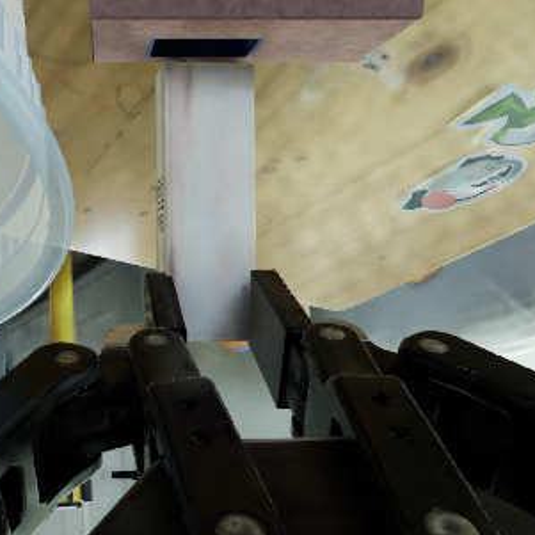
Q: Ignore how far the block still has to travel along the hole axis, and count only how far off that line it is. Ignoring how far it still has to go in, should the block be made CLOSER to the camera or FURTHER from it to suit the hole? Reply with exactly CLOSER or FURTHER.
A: CLOSER
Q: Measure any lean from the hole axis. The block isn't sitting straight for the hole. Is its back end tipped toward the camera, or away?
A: Toward
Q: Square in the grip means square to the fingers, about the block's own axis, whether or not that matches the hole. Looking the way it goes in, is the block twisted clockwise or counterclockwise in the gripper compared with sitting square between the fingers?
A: It's twisted clockwise in the gripper.
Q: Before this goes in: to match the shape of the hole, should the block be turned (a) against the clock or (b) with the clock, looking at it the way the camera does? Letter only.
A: a
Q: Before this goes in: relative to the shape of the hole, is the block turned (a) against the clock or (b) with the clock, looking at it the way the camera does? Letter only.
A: b
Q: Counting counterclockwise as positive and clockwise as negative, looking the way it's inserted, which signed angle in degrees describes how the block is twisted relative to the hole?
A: -7°
